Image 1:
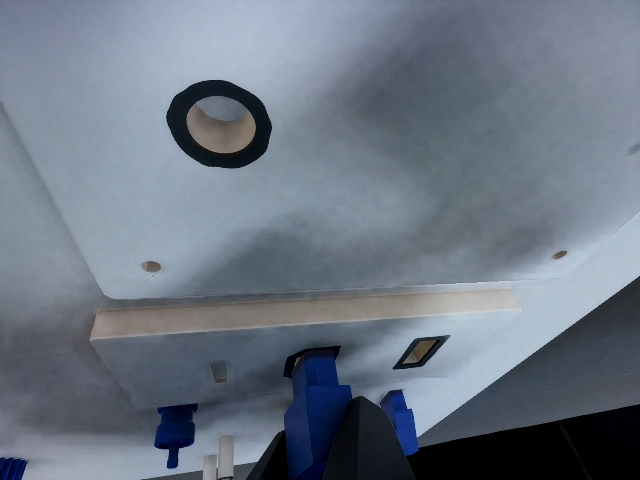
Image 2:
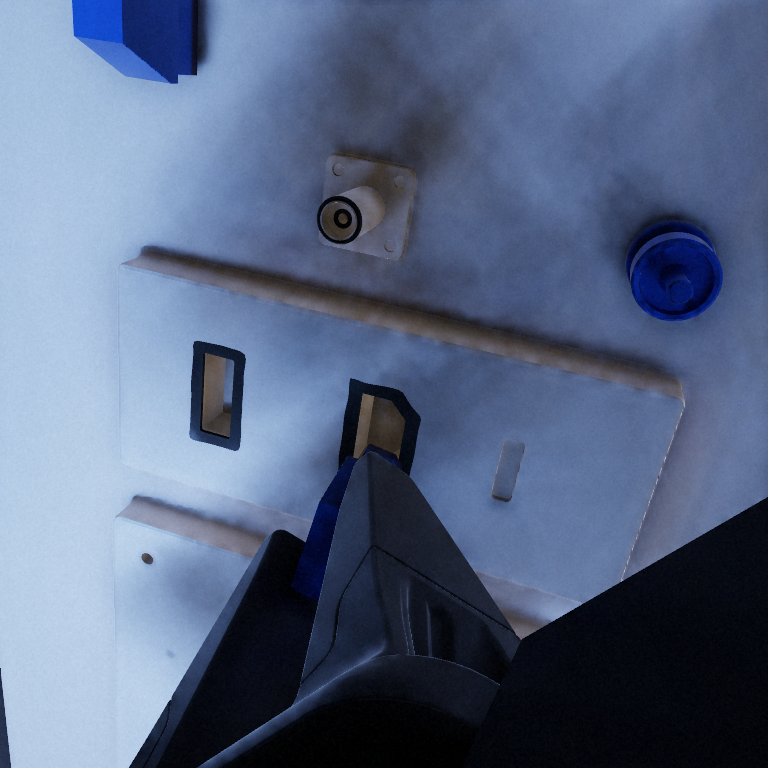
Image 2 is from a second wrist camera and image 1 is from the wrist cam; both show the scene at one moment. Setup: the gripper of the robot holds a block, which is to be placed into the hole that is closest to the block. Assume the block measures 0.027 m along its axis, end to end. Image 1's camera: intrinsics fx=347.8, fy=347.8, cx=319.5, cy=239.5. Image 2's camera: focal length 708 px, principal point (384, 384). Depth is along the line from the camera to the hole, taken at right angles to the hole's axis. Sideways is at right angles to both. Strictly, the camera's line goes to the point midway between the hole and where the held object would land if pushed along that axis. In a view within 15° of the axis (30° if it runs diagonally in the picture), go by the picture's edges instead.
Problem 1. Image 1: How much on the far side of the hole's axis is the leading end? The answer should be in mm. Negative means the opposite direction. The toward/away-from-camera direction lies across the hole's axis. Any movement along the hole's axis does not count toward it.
-8.8

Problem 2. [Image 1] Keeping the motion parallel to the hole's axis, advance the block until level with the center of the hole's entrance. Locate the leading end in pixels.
(309, 353)

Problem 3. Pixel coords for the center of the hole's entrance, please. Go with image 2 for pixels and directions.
(378, 438)

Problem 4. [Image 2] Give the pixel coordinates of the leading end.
(375, 482)

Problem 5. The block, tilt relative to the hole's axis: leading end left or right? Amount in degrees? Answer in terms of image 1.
Right, 1.1 deg

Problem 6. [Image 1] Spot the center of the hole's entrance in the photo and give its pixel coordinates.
(310, 364)

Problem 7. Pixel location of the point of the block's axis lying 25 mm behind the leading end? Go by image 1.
(323, 464)

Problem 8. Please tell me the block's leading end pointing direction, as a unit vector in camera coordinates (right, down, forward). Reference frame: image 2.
[0.26, -0.38, 0.89]

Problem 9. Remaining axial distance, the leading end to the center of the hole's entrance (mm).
3.0 mm

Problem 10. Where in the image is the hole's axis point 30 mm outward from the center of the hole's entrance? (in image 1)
(326, 479)

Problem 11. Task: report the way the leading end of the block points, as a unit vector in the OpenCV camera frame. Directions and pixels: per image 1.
[-0.14, -0.73, 0.67]

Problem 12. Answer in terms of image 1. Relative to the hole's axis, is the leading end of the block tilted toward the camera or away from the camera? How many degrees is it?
Away, 1.0 deg

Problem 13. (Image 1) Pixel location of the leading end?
(310, 363)

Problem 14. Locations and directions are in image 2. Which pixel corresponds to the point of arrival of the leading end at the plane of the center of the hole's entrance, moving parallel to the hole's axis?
(379, 475)

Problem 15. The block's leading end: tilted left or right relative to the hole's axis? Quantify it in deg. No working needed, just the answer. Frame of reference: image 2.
Left, 1.5 deg
